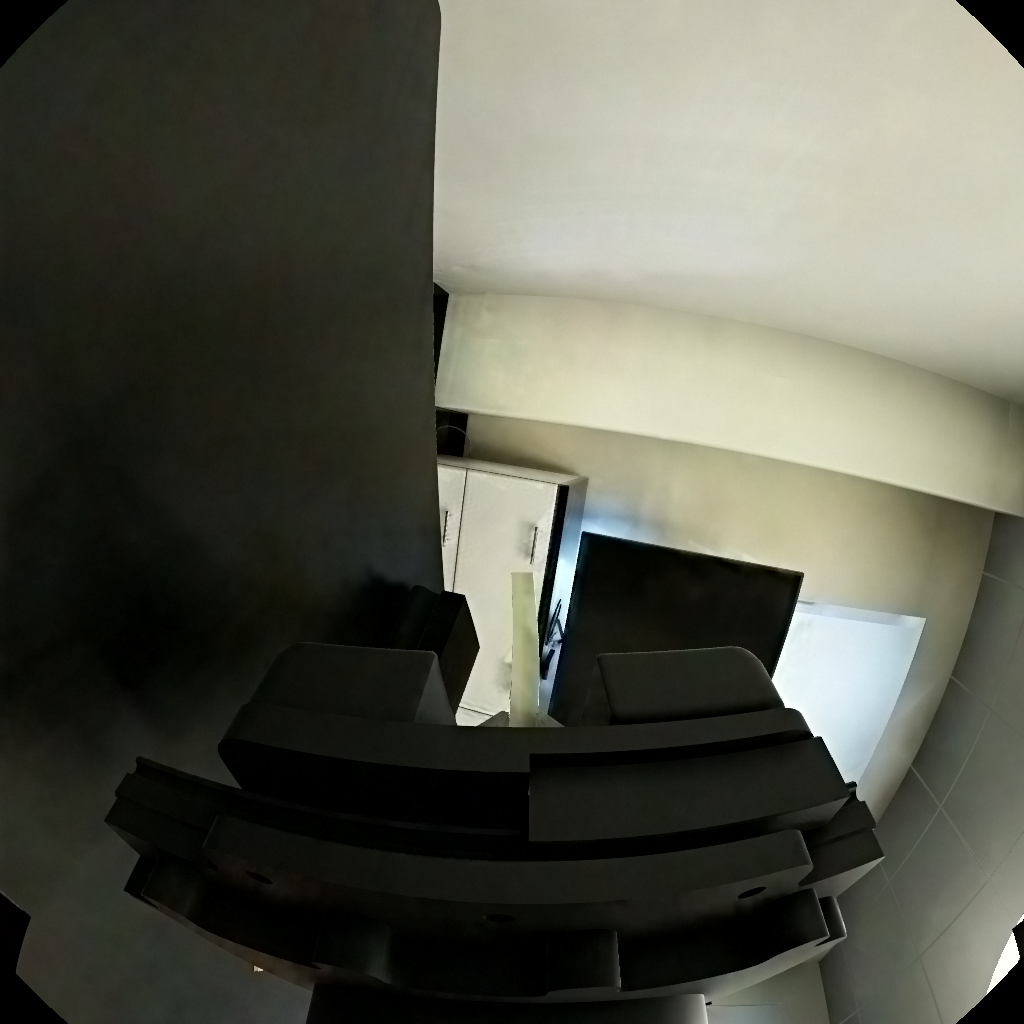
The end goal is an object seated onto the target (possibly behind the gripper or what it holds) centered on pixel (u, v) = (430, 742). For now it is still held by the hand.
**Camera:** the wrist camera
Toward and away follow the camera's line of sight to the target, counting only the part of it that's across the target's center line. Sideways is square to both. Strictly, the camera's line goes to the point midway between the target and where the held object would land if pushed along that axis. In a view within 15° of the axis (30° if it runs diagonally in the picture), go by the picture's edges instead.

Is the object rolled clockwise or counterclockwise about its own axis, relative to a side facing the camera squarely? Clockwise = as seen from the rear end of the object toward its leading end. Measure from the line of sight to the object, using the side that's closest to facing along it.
Clockwise
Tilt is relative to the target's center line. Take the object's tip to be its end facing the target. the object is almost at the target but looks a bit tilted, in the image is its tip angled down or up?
its tip is angled down.
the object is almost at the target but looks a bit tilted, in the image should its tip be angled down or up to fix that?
its tip should be angled up.
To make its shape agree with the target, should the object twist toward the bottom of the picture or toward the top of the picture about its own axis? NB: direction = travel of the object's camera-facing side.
Down
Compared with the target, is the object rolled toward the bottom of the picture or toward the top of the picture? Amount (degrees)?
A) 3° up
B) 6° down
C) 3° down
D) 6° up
A
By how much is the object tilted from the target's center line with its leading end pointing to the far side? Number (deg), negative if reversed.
-6
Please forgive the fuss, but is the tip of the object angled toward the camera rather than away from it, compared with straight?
Yes
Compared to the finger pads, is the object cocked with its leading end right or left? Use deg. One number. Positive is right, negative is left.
-90
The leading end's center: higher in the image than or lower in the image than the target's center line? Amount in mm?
Higher, 28.2 mm
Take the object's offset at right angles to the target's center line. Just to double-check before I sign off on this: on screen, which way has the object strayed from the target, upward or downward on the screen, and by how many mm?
Upward, 28.2 mm
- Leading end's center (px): [510, 698]
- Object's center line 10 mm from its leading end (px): [534, 698]
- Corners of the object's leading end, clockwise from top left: [511, 572], [514, 658], [510, 801], [505, 763]
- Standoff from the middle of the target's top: 30.2 mm
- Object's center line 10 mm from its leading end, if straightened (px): [533, 703]
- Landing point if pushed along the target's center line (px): [444, 681]
